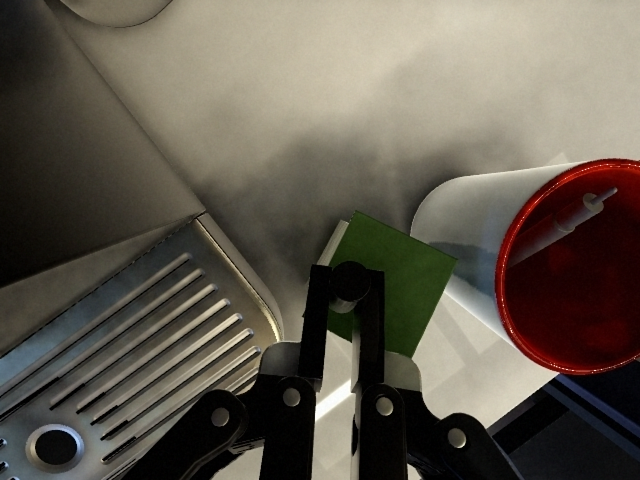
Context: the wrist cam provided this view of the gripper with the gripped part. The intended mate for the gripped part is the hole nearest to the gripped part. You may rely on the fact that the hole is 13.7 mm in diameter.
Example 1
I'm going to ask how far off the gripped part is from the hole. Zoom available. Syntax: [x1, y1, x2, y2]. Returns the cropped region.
[290, 260, 390, 360]
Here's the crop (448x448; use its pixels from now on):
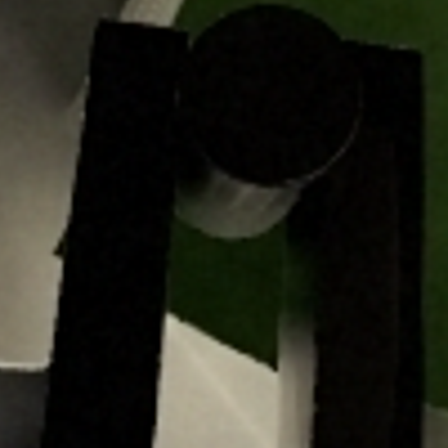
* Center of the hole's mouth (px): (230, 165)
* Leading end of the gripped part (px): (231, 169)
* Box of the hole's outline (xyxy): [157, 91, 304, 239]
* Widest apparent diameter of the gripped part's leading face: 139 px
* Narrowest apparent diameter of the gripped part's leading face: 135 px
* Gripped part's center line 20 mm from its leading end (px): (247, 138)
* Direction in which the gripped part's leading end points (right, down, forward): [-0.01, 0.27, 0.96]
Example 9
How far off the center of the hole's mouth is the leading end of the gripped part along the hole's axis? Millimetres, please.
Hard to tell from nearly end-on: about 0 to 13 mm. A look from the side would help.
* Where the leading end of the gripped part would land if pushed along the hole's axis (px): (231, 168)
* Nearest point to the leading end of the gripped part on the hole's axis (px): (230, 165)
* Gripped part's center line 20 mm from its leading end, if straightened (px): (231, 179)
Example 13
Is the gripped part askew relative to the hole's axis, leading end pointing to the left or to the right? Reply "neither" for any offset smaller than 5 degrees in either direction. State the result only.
neither
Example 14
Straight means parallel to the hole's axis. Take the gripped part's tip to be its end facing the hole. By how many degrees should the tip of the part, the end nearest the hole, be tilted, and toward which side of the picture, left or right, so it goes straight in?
4° to the right
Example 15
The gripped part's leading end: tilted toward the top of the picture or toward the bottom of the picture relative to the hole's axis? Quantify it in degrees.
9 degrees down
